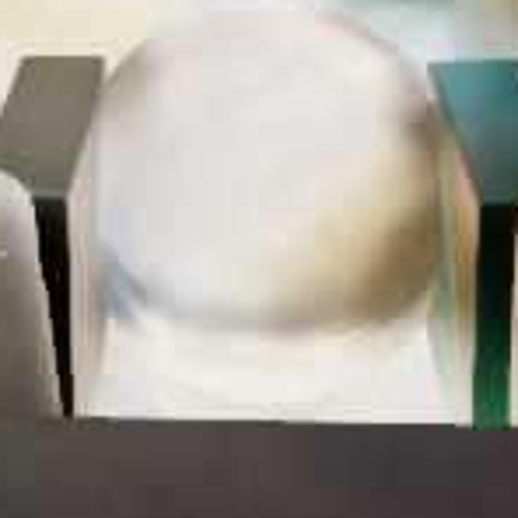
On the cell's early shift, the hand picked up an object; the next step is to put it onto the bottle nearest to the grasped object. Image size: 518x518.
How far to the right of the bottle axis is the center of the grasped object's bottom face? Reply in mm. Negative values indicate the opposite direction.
-2.4
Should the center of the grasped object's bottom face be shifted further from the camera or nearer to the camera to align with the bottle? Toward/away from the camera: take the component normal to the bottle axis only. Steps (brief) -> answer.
Bottom at (266, 234), bottle at (284, 309)
Gap along the axis ≈ 3.2 mm
Pushed straight on, it lands at (263, 251)
Its miss has a component of 53.7 px further from the camera
Scale that way ≈ 11.53 px/mm
Offset = 53.7 / 11.53 = 4.7 mm
Answer: nearer
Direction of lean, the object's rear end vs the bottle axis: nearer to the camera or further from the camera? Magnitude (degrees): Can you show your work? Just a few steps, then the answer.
Bottom at (266, 234)
10 mm back along its center line: (267, 188)
If it were straight, that would be at (275, 179)
The difference has a component of 9.6 px nearer to the camera
At about 12.11 px/mm, that's 9.6 / 12.11 = 0.8 mm
Its rear end leans asin(0.8 / 10) = 5° that way, so its bottom points further from the camera
Answer: nearer, 5°
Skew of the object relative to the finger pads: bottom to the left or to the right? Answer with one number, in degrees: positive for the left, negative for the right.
0
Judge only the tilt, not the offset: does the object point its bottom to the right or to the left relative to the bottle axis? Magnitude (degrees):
right, 2°
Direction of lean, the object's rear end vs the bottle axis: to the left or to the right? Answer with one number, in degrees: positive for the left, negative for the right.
2
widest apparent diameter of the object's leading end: 359 px
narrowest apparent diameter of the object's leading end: 333 px
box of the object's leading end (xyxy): [87, 71, 446, 408]
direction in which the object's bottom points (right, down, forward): [0.04, 0.36, 0.93]
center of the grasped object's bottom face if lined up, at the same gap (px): (287, 293)
